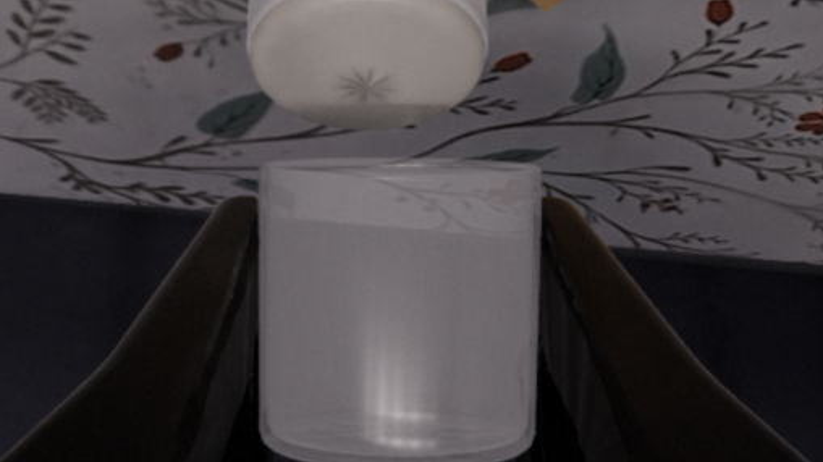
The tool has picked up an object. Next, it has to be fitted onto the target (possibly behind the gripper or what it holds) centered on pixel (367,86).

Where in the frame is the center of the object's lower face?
(400, 166)
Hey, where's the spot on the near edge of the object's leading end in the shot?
(400, 157)
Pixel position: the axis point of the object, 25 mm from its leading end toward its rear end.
(397, 438)
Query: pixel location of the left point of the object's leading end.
(259, 165)
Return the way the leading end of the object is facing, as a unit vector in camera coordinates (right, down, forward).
[0.01, -1.00, 0.01]
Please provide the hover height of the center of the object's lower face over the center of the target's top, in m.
0.0086 m
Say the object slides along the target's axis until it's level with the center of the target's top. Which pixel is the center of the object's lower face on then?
(398, 88)
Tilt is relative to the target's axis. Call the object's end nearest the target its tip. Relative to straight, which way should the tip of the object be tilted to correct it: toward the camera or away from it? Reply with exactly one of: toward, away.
away
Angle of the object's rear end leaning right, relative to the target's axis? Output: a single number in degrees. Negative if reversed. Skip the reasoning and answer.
-1
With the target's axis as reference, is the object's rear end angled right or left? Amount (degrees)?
Left, 1 degree
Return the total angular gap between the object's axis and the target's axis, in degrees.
26 degrees
